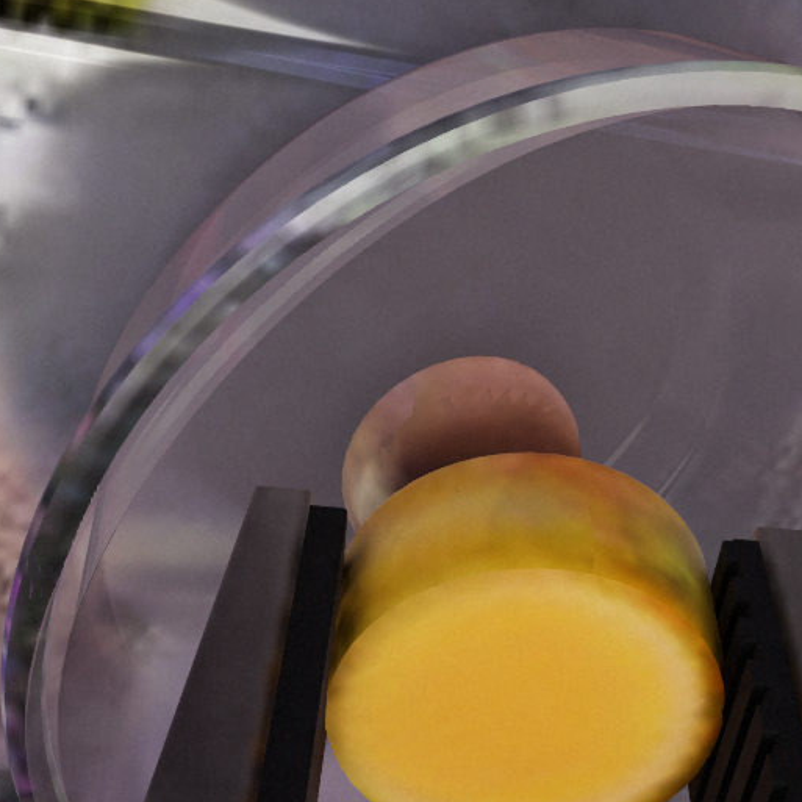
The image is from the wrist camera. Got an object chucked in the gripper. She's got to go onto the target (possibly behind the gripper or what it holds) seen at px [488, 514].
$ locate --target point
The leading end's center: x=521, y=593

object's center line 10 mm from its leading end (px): x=521, y=678
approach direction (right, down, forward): [-0.33, -0.44, 0.83]
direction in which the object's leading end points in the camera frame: [-0.02, -0.48, 0.88]
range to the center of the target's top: 12.6 cm
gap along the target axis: 11.9 mm
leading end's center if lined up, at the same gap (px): x=528, y=595
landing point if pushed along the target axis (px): x=481, y=512
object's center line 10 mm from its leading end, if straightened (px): x=560, y=672
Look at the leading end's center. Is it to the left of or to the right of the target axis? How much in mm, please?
left, 0.5 mm
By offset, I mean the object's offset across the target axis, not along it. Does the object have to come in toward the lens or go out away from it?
out
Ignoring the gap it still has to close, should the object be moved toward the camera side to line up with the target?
No
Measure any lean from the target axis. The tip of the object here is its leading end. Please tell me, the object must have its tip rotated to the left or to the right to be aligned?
To the left.
